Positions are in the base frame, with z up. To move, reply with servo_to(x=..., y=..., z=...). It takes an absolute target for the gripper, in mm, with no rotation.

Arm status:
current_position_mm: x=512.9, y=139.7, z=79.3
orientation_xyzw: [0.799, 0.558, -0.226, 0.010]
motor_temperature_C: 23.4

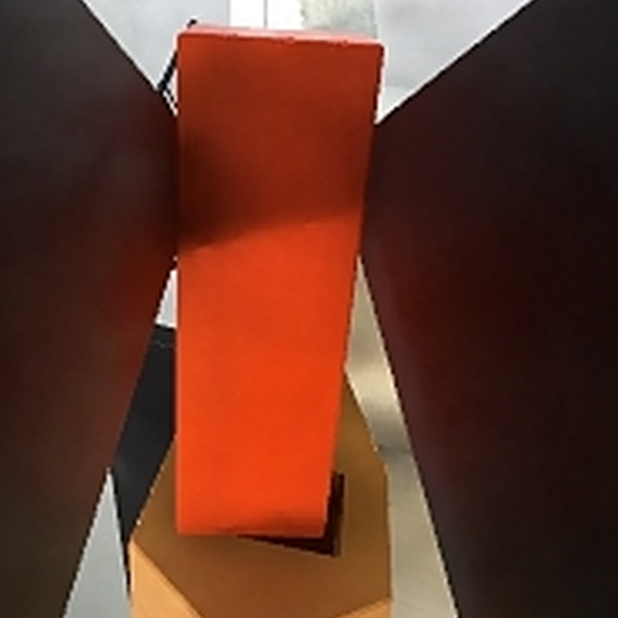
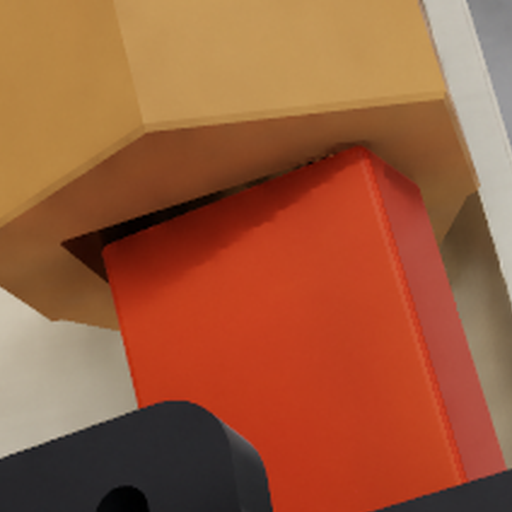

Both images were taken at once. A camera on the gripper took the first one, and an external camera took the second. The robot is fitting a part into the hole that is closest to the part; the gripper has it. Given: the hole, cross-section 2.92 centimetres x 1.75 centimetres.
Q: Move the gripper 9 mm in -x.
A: servo_to(x=503.9, y=139.7, z=79.3)
